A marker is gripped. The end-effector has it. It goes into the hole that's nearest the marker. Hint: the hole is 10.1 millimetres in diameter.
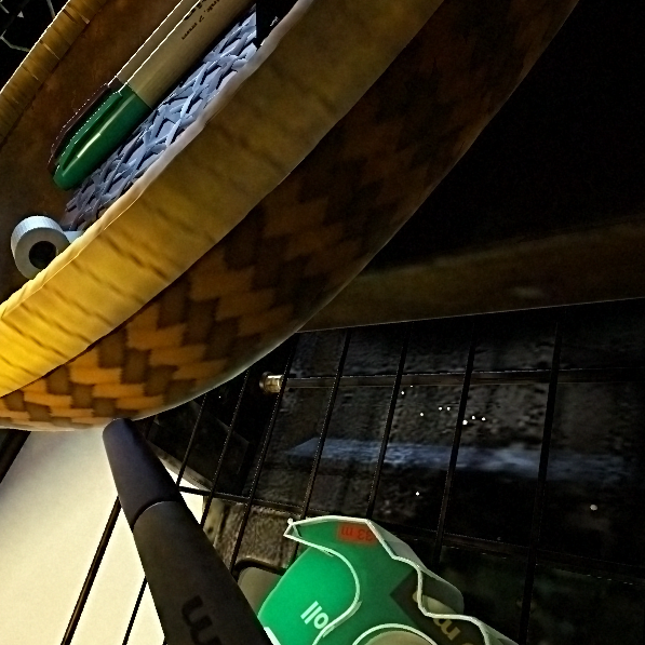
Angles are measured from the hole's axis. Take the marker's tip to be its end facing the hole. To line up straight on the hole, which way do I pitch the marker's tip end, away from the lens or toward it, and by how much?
Away from the lens, 2°
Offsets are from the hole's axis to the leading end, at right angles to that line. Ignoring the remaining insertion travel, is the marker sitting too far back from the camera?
Yes.
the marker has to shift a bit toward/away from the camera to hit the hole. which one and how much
toward, 4.0 mm
